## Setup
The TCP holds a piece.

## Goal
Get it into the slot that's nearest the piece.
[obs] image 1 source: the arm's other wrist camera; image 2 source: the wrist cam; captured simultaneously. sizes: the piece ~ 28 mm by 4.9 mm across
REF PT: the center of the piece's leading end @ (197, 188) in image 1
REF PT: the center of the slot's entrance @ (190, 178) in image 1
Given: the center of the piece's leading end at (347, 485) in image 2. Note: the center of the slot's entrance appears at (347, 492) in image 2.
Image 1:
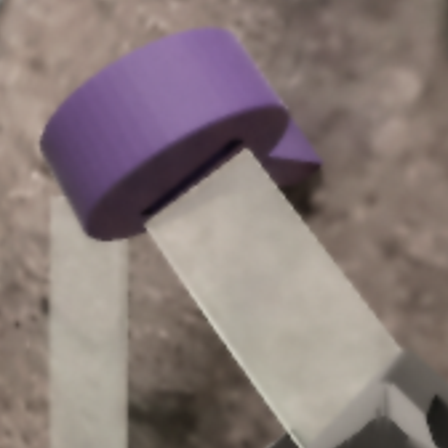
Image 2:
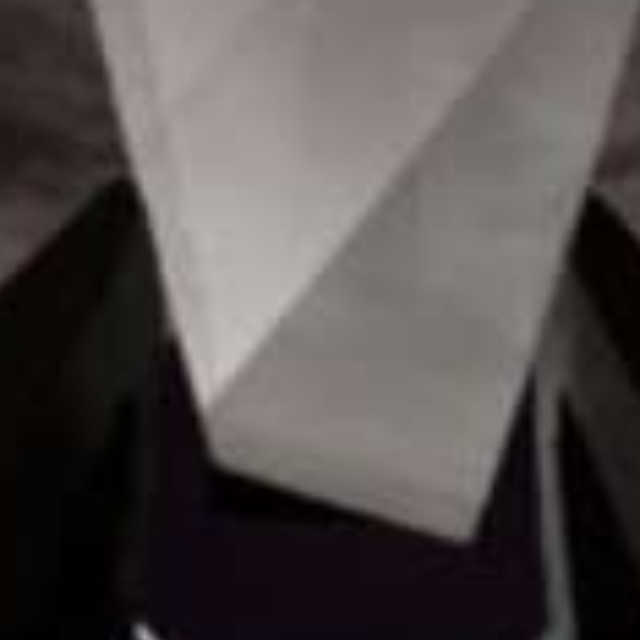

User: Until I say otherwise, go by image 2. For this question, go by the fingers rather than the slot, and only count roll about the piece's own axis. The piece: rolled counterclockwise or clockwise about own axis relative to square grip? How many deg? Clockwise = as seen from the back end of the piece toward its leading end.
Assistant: Clockwise, 18.0°
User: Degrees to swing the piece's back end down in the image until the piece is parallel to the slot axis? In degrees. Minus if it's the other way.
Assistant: 0.2
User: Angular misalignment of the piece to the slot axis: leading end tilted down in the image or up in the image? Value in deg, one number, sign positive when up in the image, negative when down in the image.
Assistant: -0.2
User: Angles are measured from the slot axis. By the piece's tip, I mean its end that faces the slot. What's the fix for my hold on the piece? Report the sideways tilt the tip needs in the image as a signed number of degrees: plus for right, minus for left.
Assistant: -3.4°
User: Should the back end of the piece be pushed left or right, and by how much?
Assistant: Right, 3.4°
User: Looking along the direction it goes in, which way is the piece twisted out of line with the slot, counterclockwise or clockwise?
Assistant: It's twisted 17.2° clockwise out of line.
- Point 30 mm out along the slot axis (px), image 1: (262, 293)
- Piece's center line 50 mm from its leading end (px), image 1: (332, 374)
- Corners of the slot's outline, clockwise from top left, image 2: (208, 458), (485, 468), (485, 523), (205, 513)
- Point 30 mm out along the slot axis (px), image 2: (367, 416)
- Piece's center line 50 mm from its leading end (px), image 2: (348, 331)
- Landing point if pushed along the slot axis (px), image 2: (346, 490)
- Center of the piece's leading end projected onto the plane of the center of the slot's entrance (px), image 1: (191, 178)
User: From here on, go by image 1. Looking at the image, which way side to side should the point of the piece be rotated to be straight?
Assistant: Right
